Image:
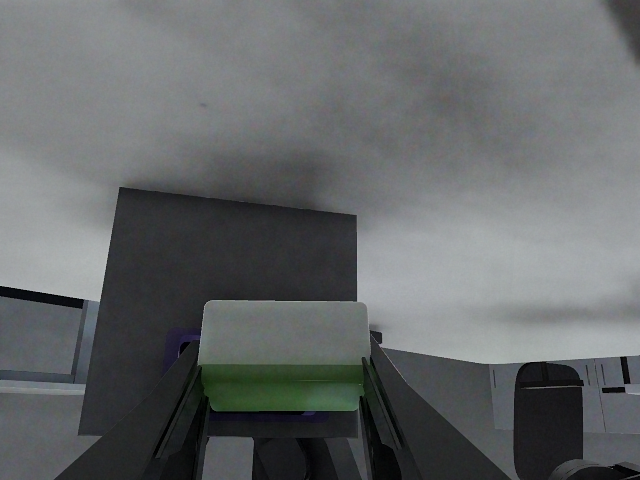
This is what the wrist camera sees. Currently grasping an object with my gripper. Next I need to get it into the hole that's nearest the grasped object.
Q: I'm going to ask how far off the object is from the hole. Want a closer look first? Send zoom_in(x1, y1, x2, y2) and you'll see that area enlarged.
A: zoom_in(100, 170, 410, 480)
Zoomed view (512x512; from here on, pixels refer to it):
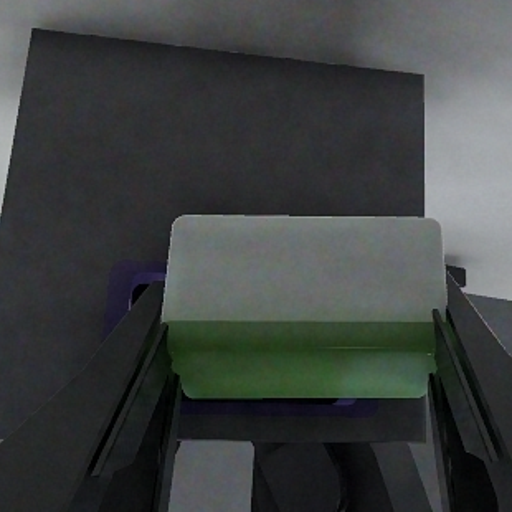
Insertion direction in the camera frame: [-0.25, 0.32, 0.91]
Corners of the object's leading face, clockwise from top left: (195, 283), (419, 284), (426, 399), (184, 399)

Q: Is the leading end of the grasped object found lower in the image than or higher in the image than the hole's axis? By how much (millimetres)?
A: 0.5 mm lower
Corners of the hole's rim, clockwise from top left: (132, 271), (360, 284), (357, 405), (118, 400)
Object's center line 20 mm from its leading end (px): (307, 309)

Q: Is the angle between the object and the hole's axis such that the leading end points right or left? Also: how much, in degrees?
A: 11 degrees right
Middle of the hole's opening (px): (246, 339)
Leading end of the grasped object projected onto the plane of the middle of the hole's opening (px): (300, 342)
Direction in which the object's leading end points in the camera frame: [-0.06, 0.54, 0.84]
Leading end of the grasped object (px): (307, 339)

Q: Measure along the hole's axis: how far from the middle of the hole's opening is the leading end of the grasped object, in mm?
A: Hard to tell when looking along the axis: about 0 to 17 mm. A look from the side would settle it.

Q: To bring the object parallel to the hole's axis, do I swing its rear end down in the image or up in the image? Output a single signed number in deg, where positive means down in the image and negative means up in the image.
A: +13

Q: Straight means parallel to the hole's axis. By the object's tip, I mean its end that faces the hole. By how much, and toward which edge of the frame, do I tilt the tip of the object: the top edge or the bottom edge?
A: 13° toward the top edge
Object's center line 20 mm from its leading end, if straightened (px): (326, 332)
